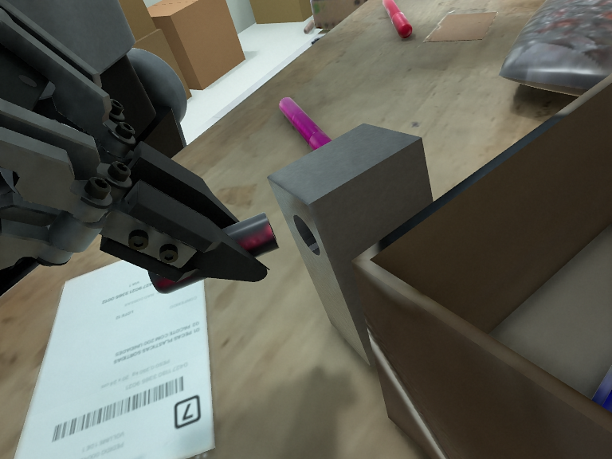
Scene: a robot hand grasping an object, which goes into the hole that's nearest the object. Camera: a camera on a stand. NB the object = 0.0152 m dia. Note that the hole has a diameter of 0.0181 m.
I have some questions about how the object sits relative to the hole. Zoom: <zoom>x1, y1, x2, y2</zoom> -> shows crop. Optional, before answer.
<zoom>210, 170, 330, 290</zoom>
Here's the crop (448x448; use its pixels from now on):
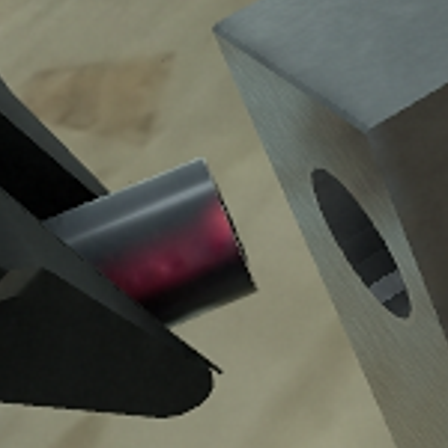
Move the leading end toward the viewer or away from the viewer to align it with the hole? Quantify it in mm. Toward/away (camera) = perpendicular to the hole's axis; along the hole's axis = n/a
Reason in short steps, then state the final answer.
Leading end at [231, 224], hole at [360, 244]
Gap along the axis ≈ 9.4 mm
Pushed straight in, it lands at [307, 179]
Its miss has a component of 11.6 px away from the viewer
Scale that way ≈ 2.23 px/mm
Offset = 11.6 / 2.23 = 5.2 mm
So: Toward, 5.2 mm
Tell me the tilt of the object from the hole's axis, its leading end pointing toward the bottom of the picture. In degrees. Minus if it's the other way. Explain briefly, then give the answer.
Leading end at [231, 224]
10 mm back along its center line: [142, 260]
If it were straight, that would be at [148, 273]
The difference has a component of 14.9 px toward the top of the picture
At about 9.64 px/mm, that's 14.9 / 9.64 = 1.5 mm
Its rear end leans asin(1.5 / 10) = 9° that way, so its leading end points toward the bottom of the picture
So: +9
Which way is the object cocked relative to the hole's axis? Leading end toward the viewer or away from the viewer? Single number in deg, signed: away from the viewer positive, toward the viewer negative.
-12
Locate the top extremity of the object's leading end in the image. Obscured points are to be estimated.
[203, 156]
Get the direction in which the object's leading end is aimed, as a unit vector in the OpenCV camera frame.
[0.92, -0.38, 0.04]
